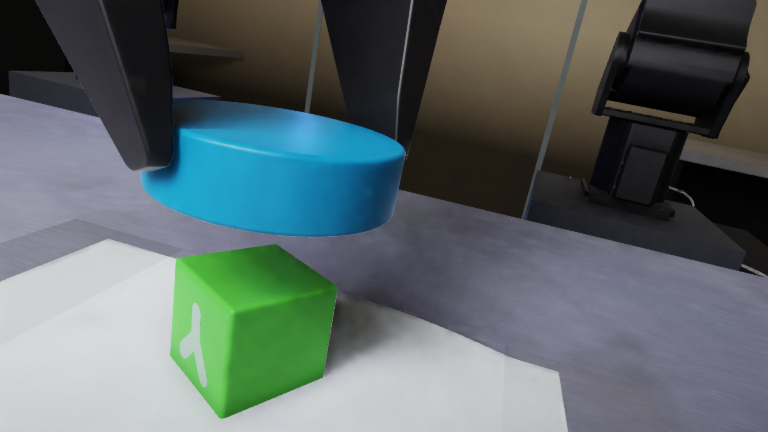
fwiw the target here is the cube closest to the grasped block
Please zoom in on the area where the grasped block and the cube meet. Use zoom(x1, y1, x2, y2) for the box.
zoom(60, 10, 450, 400)
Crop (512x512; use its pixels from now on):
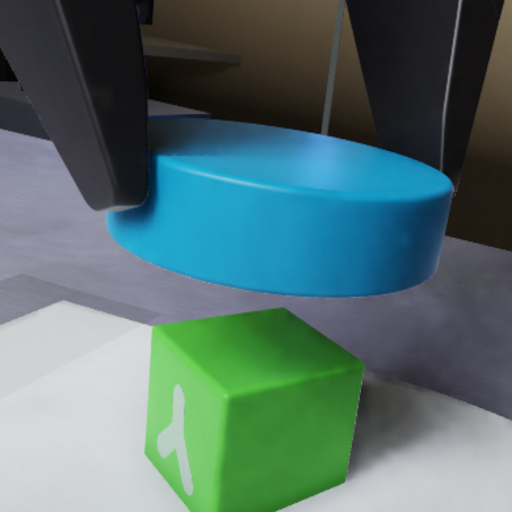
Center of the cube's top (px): [259, 343]
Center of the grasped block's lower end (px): [281, 238]
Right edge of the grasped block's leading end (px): [434, 259]
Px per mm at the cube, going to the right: 5.9
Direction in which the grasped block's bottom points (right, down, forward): [-0.19, 0.94, 0.30]

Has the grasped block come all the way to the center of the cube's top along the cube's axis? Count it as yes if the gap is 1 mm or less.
No
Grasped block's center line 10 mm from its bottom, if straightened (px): [288, 178]
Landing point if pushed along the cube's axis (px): [268, 348]

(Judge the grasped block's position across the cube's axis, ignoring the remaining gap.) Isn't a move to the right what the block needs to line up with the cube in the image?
No

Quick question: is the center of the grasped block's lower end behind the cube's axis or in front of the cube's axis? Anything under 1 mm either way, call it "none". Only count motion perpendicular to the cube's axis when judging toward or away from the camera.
In front

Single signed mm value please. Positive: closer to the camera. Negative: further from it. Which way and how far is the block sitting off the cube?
1.7
